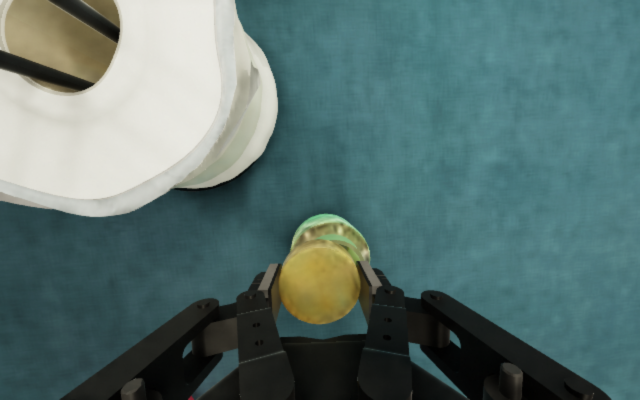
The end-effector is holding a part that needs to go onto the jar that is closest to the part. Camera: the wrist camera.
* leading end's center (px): [319, 275]
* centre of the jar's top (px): [333, 271]
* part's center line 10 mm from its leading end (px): [319, 283]
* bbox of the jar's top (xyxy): [300, 240, 366, 302]
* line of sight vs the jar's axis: 25°
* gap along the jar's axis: 3.1 mm
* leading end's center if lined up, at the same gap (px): [334, 273]
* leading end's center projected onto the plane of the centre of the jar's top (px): [318, 273]
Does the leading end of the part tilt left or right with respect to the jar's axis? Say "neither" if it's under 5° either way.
neither
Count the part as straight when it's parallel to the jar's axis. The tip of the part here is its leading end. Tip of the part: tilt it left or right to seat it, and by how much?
Left by 4°
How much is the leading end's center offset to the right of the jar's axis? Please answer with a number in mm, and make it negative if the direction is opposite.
-9.4
